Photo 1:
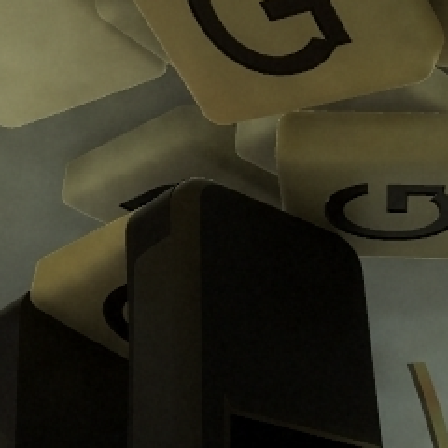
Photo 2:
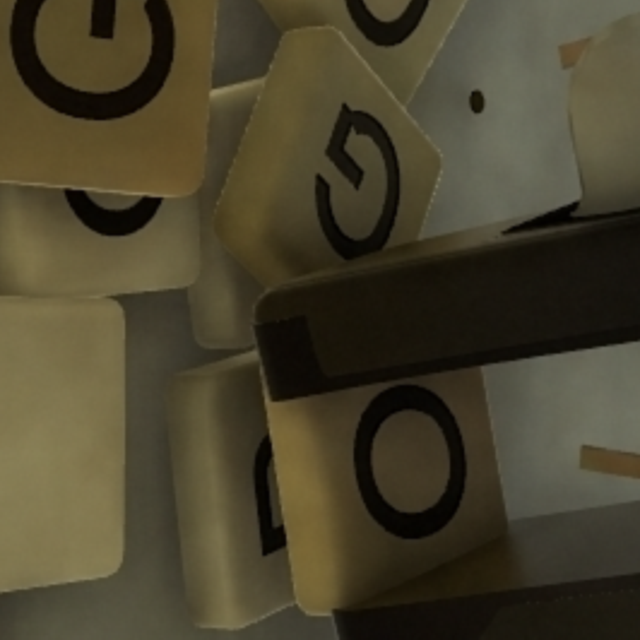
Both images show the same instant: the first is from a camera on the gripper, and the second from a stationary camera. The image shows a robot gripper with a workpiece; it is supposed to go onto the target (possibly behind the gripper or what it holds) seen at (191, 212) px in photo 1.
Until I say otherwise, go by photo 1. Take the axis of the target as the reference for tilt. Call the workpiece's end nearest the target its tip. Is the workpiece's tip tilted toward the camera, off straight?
No.
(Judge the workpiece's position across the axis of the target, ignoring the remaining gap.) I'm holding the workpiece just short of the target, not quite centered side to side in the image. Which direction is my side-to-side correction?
Rightward.
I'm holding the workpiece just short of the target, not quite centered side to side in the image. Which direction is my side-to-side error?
Leftward.
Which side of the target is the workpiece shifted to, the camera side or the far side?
The camera side, 2.8 mm.
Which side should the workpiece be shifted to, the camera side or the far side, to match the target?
The far side, 2.8 mm.
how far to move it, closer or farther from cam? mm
farther, 2.8 mm
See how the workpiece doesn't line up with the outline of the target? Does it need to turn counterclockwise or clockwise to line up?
counterclockwise
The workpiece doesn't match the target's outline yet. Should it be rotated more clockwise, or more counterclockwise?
It should be rotated more counterclockwise.
